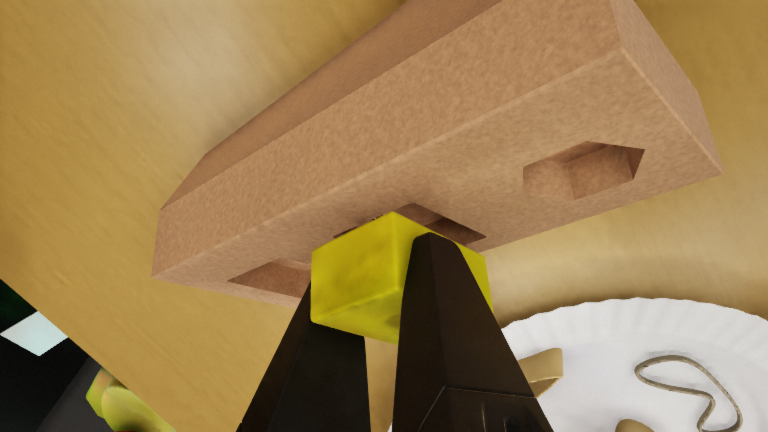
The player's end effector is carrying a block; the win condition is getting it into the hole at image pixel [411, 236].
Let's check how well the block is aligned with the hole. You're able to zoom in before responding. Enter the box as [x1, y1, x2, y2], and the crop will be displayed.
[250, 22, 660, 432]
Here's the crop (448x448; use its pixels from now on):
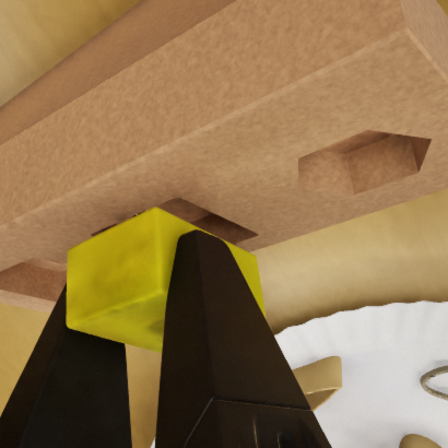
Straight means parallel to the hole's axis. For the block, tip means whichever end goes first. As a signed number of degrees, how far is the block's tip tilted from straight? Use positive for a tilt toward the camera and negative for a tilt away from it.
-4°
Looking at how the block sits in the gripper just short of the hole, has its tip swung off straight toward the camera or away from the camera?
Its tip has swung 4° away from the camera.
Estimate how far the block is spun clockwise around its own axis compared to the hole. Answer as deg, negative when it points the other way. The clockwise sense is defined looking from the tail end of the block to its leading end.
-3
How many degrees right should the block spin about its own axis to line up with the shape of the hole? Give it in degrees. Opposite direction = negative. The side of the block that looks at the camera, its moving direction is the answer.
3
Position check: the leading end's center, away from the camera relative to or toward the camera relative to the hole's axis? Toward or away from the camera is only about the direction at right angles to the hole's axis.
Toward
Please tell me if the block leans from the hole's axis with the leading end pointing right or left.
Right
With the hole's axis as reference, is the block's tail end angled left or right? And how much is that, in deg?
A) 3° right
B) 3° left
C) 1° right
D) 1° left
B
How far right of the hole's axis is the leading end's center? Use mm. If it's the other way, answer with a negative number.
-3
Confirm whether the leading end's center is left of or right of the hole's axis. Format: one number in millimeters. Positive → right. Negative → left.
-3
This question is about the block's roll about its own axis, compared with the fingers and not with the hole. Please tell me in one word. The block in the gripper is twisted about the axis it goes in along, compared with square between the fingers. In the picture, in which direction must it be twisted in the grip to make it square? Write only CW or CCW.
CW
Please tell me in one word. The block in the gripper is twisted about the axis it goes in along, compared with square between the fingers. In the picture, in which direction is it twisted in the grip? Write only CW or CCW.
CCW
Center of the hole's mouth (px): (175, 234)
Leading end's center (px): (162, 250)
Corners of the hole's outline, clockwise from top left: (87, 234), (178, 196), (261, 234), (174, 264)
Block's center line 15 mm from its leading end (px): (163, 318)
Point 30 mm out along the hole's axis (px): (185, 354)
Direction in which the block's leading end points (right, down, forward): [0.01, -0.88, 0.48]
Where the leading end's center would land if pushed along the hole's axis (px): (159, 201)
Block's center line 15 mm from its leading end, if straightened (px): (167, 319)
